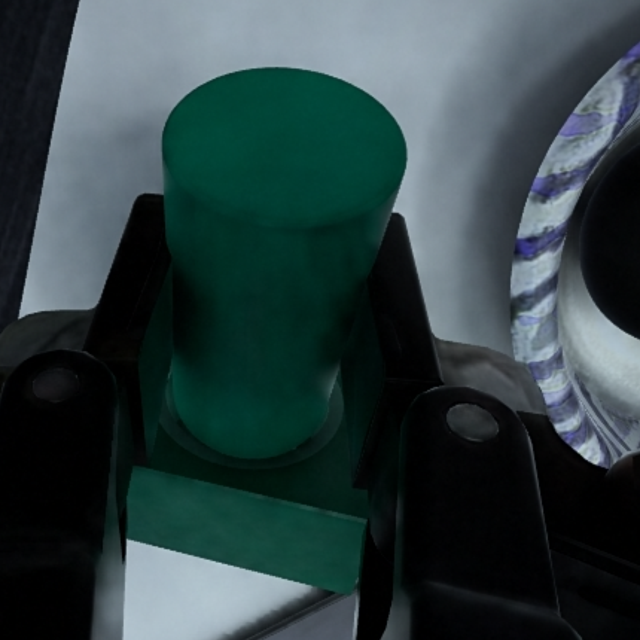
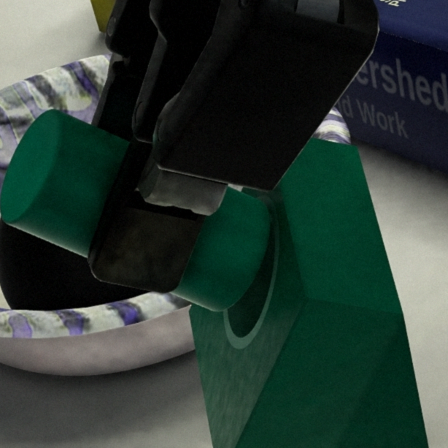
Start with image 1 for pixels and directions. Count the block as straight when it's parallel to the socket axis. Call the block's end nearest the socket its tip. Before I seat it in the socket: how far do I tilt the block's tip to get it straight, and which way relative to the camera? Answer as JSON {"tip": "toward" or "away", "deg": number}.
{"tip": "toward", "deg": 14}

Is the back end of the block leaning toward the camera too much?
Yes

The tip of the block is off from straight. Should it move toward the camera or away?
toward

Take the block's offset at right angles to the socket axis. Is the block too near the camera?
Yes

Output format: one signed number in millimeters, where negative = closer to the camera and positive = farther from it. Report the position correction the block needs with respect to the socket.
3

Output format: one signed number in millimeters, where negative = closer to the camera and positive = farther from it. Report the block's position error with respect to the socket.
-3
